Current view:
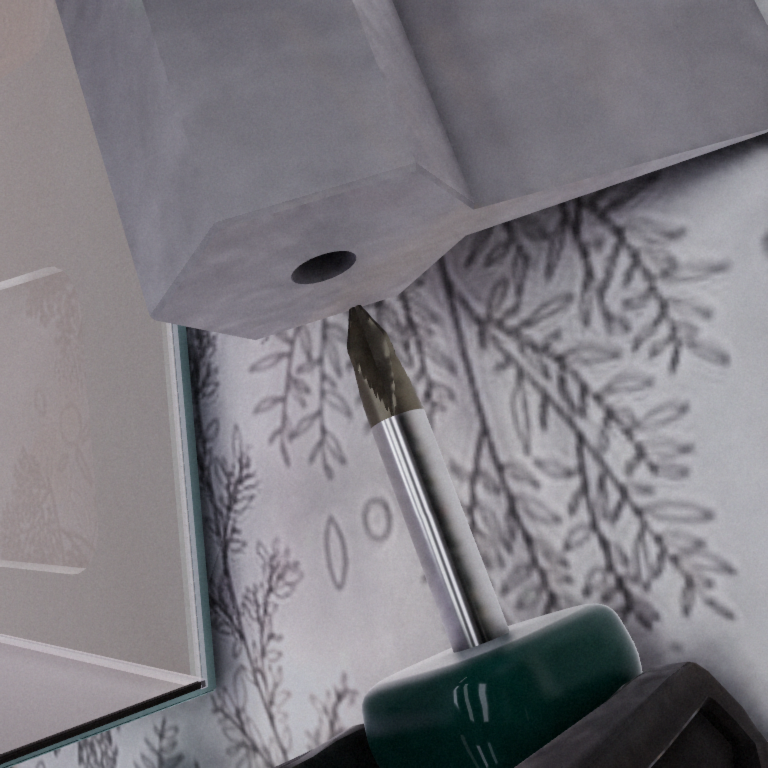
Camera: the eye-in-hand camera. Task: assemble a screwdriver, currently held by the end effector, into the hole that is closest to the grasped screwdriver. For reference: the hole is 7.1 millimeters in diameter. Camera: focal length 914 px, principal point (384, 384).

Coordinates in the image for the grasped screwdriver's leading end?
(355, 308)
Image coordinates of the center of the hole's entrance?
(323, 267)
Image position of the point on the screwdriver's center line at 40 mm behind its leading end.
(490, 665)
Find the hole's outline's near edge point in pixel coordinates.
(319, 255)
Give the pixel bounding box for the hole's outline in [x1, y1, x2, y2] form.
[291, 251, 356, 284]
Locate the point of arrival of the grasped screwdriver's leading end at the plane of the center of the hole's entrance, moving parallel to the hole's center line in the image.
(346, 285)
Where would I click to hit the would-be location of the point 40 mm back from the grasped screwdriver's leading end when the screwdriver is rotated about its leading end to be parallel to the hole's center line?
(484, 668)
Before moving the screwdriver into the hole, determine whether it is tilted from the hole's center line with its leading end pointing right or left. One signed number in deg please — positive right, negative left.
-1
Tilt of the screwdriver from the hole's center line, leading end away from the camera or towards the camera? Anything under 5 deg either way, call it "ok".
ok
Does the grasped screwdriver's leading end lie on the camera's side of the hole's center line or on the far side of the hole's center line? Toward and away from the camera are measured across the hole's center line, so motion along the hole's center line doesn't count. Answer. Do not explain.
Far side
